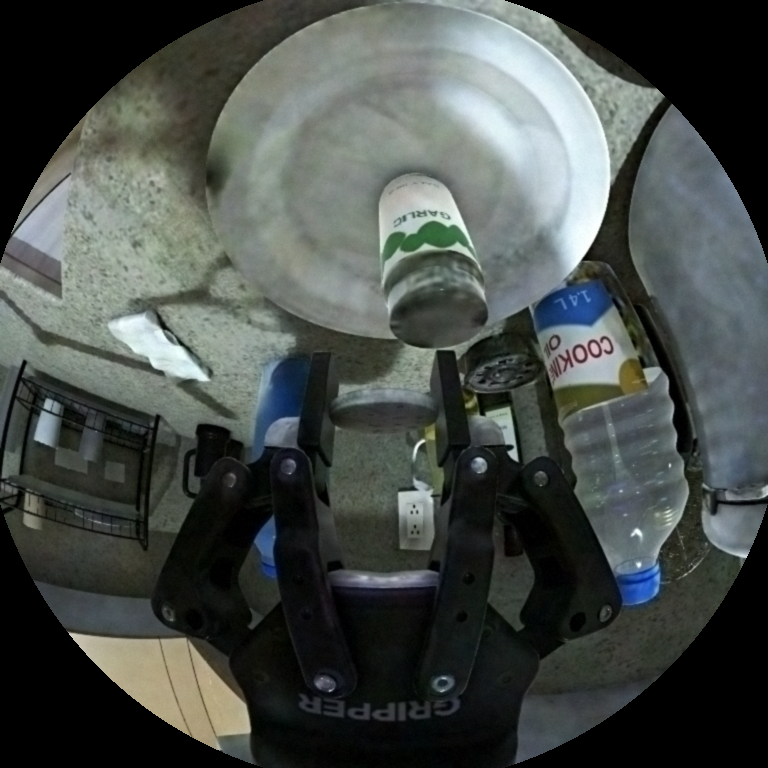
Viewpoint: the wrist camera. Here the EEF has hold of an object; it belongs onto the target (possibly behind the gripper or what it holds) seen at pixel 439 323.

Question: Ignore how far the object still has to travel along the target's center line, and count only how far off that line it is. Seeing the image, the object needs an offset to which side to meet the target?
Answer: The right
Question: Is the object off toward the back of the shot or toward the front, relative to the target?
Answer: Toward the back
